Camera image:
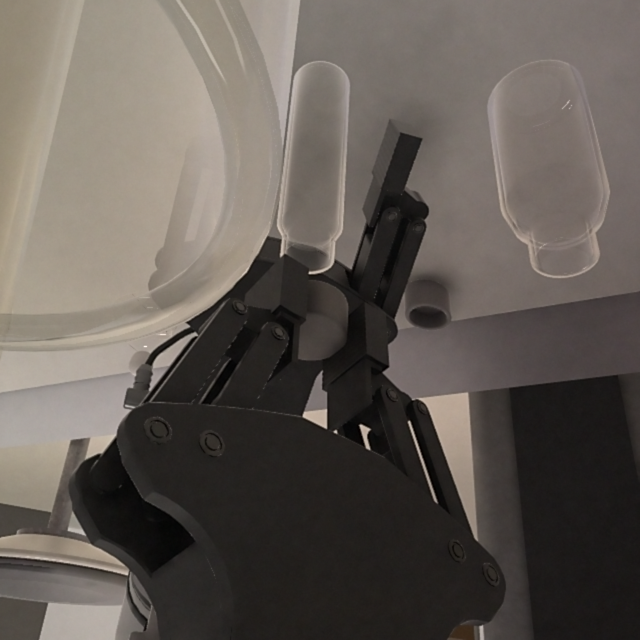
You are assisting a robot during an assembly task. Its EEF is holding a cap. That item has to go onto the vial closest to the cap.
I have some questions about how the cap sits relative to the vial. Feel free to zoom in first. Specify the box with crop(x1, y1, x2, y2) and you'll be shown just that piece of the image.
crop(230, 200, 400, 370)
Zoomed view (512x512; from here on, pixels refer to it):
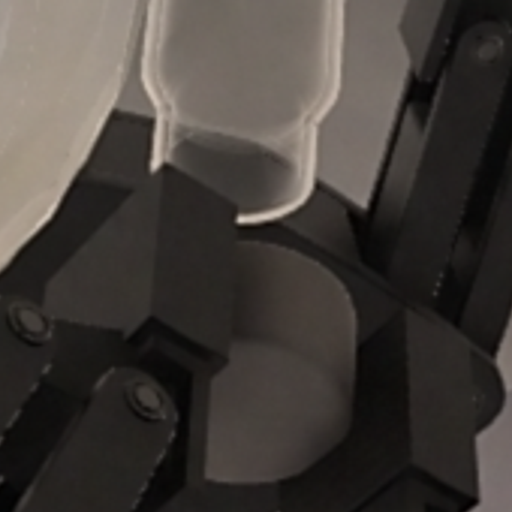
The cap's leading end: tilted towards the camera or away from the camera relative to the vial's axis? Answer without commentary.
Away
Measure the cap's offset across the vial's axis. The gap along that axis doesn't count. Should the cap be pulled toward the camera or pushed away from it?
pushed
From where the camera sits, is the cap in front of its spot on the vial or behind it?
in front
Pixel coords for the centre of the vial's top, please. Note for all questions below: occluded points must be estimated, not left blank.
x=231, y=186
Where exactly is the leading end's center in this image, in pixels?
x=245, y=315
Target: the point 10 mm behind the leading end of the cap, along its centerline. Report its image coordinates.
x=237, y=396
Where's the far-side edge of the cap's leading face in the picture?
x=238, y=389
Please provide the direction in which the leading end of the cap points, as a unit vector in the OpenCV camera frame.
[0.06, -0.73, 0.68]
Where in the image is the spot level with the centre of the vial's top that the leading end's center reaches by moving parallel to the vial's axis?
x=256, y=158
